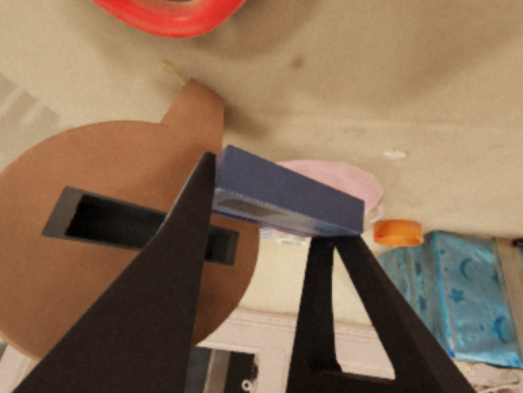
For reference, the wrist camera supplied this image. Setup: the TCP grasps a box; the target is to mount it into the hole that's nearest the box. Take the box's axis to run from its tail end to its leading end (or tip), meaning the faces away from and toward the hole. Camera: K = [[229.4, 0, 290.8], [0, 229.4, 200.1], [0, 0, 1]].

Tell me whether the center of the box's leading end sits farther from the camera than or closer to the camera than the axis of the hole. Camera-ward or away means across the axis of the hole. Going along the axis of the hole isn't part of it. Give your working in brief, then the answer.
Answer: Leading end at [256, 210], hole at [165, 233]
Gap along the axis ≈ 18.8 mm
Pushed straight in, it lands at [233, 216]
Its miss has a component of 69.0 px farther from the camera
Scale that way ≈ 2.24 px/mm
Offset = 69.0 / 2.24 = 30.8 mm
Answer: Farther
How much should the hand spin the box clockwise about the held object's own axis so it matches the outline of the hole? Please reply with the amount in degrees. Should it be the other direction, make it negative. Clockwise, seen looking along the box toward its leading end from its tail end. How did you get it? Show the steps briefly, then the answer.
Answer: Across its leading end, its midline runs from [252, 224] to [259, 196]
Matched to the hole, that would run from [253, 224] to [258, 195]
So it's rolled about 1° clockwise
Answer: -1
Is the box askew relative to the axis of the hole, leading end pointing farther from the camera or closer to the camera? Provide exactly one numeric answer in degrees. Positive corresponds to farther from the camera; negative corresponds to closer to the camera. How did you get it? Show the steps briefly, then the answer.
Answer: If it were straight, the box would be seen about 37° from end-on
It's seen about 25° from end-on
Its tail end leans 37 - 25 = 12° closer to the camera, so its leading end points farther from the camera
Answer: 12
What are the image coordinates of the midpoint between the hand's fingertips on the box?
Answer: [276, 191]
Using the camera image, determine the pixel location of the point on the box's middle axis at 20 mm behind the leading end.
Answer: [278, 201]
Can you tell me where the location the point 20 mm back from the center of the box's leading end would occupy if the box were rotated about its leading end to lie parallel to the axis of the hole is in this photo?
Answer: [287, 201]
